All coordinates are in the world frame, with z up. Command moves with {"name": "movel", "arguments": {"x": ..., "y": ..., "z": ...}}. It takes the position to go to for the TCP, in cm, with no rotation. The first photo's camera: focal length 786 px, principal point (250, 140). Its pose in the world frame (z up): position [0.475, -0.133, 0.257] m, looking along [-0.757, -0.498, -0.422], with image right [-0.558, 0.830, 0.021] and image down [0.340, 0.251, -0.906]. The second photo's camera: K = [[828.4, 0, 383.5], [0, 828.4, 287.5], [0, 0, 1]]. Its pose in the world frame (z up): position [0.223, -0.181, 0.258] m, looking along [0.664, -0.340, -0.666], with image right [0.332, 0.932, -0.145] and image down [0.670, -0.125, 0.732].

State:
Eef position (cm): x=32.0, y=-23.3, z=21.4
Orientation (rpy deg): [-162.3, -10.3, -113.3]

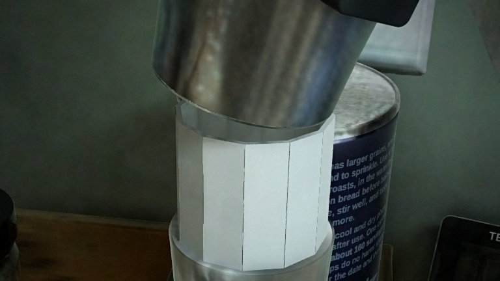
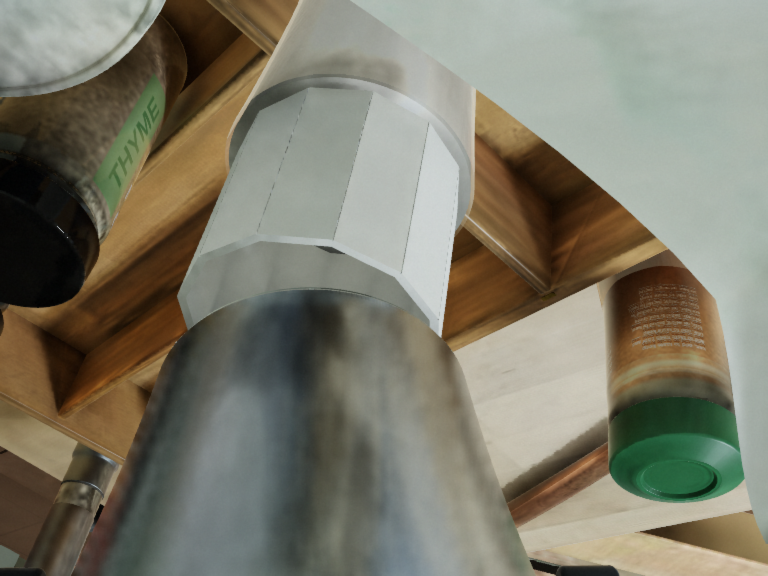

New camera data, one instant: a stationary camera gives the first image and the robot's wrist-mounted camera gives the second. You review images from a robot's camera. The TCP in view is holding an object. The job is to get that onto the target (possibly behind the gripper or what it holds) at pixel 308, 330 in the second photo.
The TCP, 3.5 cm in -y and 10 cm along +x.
{"name": "movel", "arguments": {"x": 42.0, "y": -26.8, "z": 21.4}}
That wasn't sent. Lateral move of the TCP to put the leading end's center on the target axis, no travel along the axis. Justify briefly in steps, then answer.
Now at x=32.0, y=-23.3, z=21.4
Move by x=-0.6, y=0.0, z=0.0
x: 32.0 - 0.6 = 31.4
y: -23.3 + 0.0 = -23.3
z: 21.4 + 0.0 = 21.4
Final answer: {"name": "movel", "arguments": {"x": 31.4, "y": -23.3, "z": 21.4}}
